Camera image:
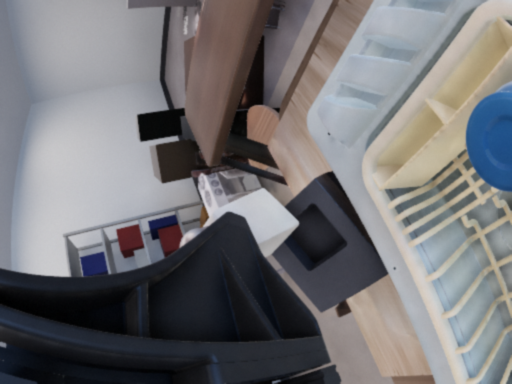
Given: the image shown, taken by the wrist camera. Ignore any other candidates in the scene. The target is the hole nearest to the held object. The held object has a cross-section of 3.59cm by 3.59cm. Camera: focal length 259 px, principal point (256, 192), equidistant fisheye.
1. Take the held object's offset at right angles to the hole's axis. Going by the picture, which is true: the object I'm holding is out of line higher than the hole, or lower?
higher

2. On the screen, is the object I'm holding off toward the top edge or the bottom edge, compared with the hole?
top

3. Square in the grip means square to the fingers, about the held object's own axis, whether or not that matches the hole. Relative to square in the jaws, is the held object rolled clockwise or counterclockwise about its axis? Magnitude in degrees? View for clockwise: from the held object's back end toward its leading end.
7.3 degrees counterclockwise

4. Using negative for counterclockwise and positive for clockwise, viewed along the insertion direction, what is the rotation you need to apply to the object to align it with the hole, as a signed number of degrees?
+6.9°

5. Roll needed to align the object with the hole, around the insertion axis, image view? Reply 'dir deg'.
cw 6.9
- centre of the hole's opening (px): (311, 238)
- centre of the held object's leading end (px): (267, 222)
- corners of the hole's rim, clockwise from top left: (276, 233), (313, 201), (348, 244), (309, 272)
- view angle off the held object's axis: 31.1 degrees
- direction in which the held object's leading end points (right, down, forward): [0.50, -0.14, 0.86]
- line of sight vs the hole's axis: 27.5 degrees
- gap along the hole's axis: 18.6 mm
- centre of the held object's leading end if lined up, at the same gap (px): (303, 248)
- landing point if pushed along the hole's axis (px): (278, 215)
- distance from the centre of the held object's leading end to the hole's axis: 31.3 mm
